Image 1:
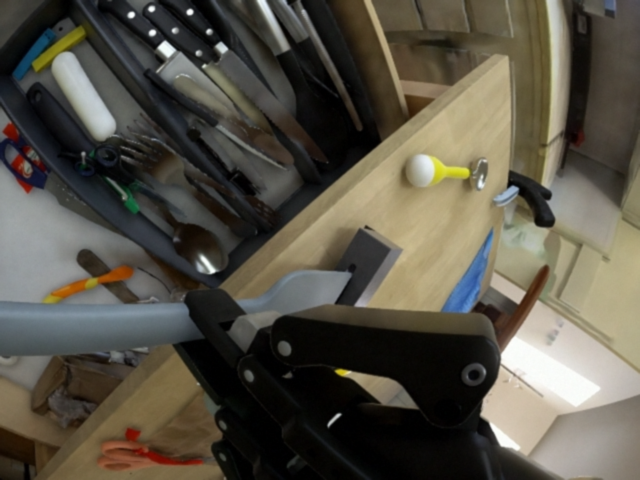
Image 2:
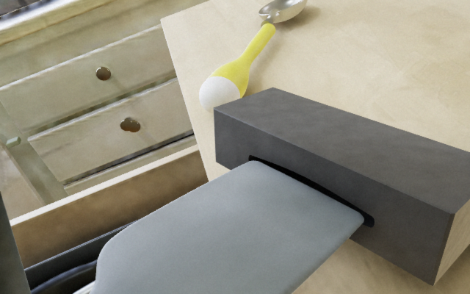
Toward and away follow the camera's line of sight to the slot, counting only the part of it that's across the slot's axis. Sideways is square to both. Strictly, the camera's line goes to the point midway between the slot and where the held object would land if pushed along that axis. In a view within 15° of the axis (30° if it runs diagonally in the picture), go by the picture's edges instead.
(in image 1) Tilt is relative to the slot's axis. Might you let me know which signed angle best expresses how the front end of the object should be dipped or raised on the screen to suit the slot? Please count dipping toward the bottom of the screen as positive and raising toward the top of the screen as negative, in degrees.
-4°

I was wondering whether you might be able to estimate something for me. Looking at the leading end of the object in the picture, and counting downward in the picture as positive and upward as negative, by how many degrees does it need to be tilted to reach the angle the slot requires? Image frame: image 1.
-4°

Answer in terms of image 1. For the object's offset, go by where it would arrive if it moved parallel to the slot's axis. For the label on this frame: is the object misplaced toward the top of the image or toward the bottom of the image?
Bottom

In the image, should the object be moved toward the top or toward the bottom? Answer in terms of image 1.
Top

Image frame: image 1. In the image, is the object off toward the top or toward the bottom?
Bottom

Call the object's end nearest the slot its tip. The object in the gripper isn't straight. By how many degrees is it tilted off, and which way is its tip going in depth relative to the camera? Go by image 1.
4°, tip toward the camera

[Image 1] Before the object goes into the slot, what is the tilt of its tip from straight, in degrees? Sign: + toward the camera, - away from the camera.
+4°
